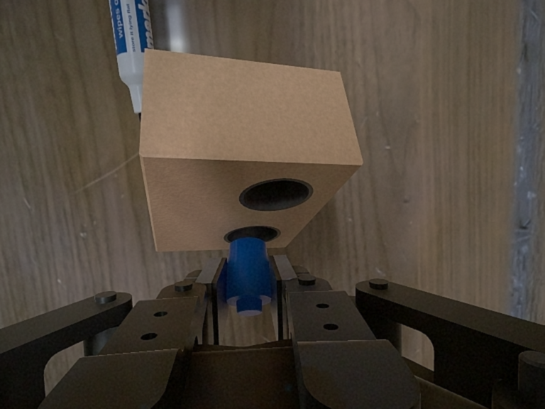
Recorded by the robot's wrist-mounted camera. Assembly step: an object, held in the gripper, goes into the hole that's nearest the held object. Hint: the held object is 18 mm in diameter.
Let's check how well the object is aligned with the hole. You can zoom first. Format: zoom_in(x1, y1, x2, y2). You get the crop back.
zoom_in(140, 210, 290, 360)
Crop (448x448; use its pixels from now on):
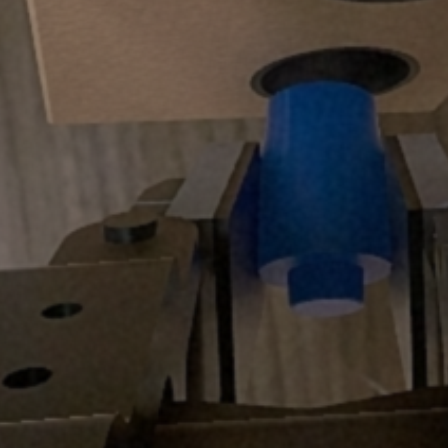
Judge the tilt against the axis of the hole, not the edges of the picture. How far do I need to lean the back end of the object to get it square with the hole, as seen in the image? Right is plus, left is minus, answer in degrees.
3.2°
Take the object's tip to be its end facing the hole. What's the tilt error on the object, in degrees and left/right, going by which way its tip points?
3.2° right
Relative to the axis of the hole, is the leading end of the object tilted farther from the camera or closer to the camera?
Farther
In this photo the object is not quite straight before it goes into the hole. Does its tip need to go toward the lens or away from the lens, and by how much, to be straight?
Toward the lens, 7.2°
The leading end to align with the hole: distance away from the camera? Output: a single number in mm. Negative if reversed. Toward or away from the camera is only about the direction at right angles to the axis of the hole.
-3.0
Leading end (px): (321,103)
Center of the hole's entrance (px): (335,77)
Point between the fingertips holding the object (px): (323,228)
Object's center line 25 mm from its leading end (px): (325,282)
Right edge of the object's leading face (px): (375,101)
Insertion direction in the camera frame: [-0.11, -0.91, 0.40]
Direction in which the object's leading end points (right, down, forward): [-0.06, -0.85, 0.52]
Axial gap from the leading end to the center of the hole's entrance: 2.7 mm
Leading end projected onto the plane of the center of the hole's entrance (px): (320,85)
